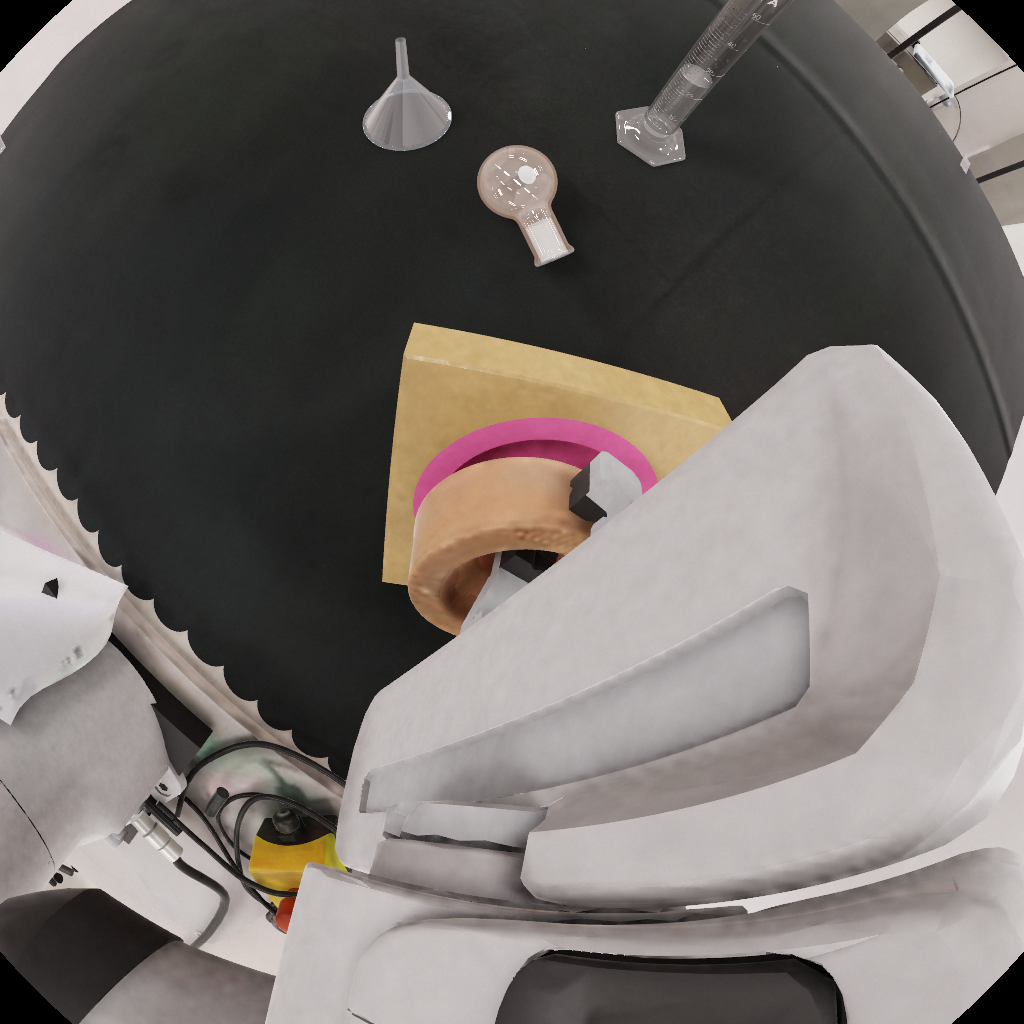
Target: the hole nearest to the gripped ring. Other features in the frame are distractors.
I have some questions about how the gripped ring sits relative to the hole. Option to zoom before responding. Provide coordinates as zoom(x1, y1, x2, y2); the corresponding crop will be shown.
zoom(300, 330, 700, 730)
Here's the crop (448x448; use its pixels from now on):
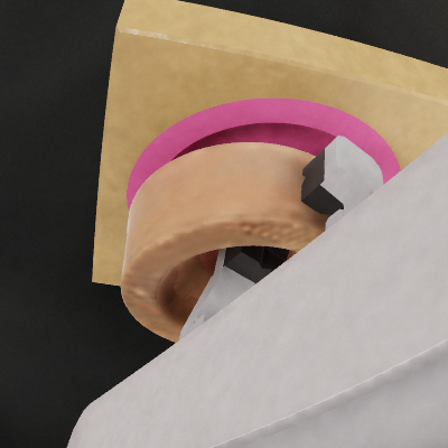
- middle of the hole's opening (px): (265,207)
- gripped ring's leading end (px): (244,226)
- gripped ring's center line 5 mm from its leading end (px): (245,237)
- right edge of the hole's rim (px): (375,201)
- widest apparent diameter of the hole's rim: 223 px
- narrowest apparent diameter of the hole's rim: 145 px
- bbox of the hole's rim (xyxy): [154, 122, 376, 269]
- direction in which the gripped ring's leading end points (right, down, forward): [-0.02, -0.75, 0.66]
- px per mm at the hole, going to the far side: 1.7
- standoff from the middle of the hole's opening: 16.7 mm
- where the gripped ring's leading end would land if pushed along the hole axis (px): (243,190)
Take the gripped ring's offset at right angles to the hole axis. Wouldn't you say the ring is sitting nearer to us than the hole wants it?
Yes
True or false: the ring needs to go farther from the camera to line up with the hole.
True
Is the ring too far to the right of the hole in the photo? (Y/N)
N
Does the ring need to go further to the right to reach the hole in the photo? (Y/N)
Y
